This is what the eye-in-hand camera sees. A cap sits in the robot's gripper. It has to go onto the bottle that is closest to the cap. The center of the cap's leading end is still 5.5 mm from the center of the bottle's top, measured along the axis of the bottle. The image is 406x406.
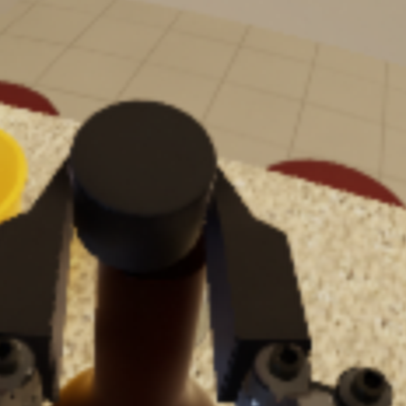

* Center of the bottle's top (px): [155, 237]
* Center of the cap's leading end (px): [137, 213]
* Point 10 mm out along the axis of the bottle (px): [158, 206]
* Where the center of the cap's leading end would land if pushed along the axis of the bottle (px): [136, 230]

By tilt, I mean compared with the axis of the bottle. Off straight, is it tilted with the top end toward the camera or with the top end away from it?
Top toward

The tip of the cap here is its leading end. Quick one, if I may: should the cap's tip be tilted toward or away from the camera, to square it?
Toward
